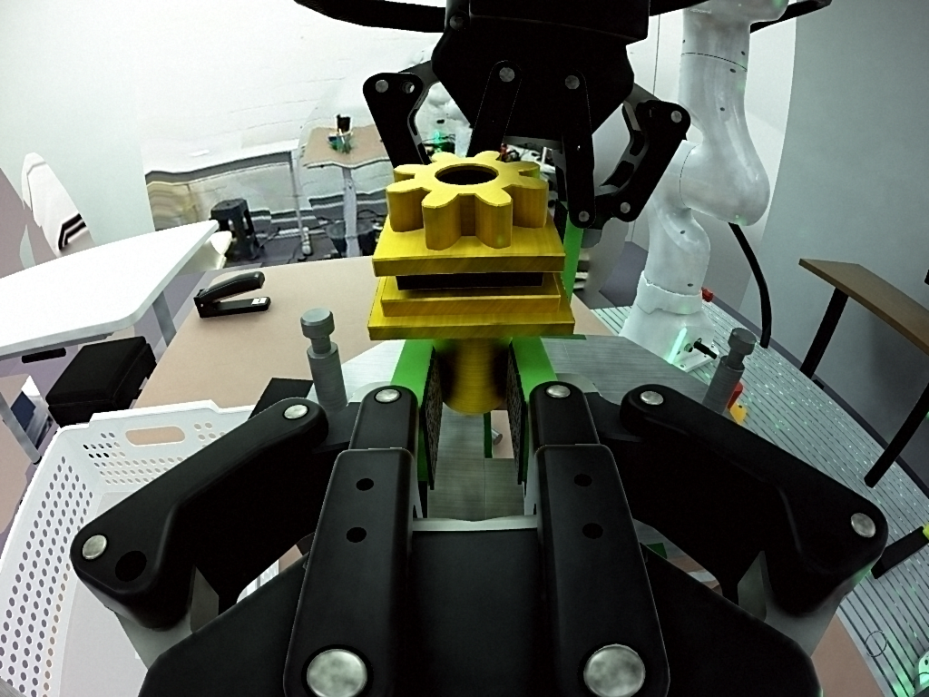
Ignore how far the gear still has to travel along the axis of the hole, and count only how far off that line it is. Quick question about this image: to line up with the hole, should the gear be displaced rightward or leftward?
It should be displaced rightward.
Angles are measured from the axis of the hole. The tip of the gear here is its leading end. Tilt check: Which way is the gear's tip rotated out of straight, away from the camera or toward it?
The tip is rotated 12° away from the camera.
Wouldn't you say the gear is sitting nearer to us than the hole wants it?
Yes
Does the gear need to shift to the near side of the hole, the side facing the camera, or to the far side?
far
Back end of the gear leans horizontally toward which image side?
Left
